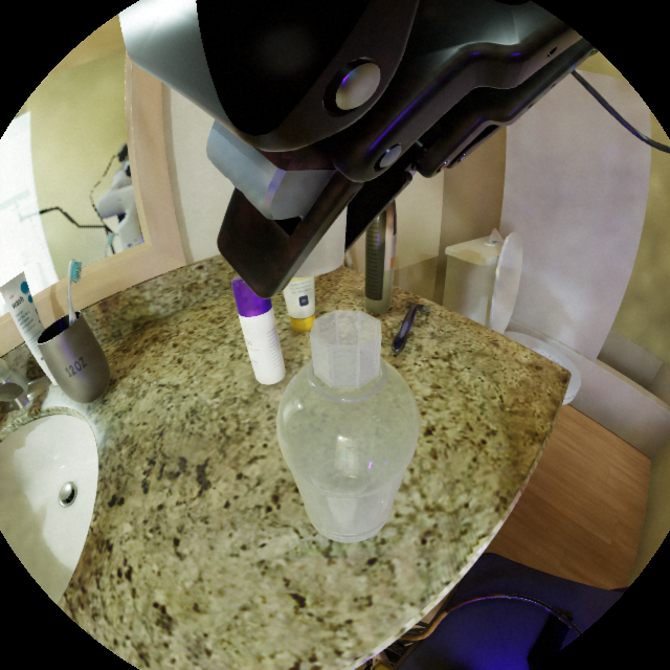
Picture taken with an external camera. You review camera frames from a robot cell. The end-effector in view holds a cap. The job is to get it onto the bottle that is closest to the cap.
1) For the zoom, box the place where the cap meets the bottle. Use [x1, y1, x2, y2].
[190, 160, 460, 430]
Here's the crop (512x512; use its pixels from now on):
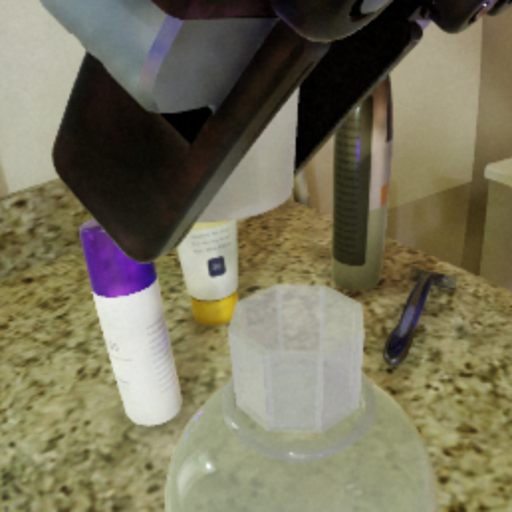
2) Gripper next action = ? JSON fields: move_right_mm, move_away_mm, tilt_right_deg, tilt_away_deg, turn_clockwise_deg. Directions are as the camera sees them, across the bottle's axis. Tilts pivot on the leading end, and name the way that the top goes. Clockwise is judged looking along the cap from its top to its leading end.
{"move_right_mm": 13.4, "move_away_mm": -6.1, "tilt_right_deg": -6, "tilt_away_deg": 4, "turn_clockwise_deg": 0}
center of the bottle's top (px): (296, 316)
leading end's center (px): (200, 184)
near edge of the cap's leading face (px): (194, 224)
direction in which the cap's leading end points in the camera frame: [-0.06, 0.79, 0.61]
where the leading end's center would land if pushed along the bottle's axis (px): (214, 303)
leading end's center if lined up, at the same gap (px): (292, 189)
